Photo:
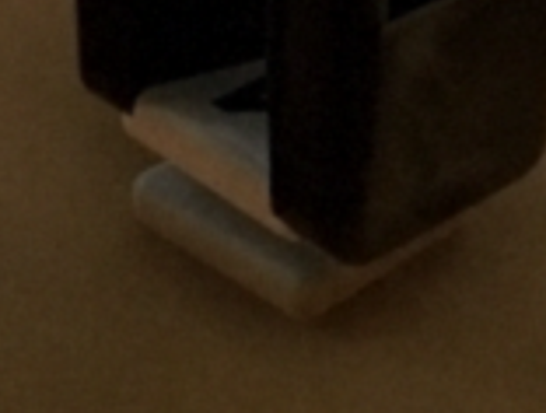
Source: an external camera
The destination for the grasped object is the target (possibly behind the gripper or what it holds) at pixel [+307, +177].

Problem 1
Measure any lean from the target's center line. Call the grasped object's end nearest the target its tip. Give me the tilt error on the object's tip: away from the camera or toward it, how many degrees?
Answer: Toward the camera, 7°
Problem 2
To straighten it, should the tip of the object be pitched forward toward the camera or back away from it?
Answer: The tip should be pitched back away from the camera.
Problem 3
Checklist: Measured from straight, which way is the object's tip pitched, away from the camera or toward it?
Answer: The tip is pitched 7° toward the camera.
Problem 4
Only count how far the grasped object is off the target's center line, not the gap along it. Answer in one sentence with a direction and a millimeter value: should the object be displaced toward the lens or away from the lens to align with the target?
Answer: It should be displaced 4 mm away from the lens.
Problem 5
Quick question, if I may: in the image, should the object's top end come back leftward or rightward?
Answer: It should come back 9° leftward.
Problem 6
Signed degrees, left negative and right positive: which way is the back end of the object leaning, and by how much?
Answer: +9°
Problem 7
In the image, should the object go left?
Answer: No
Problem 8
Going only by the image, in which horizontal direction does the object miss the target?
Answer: Leftward
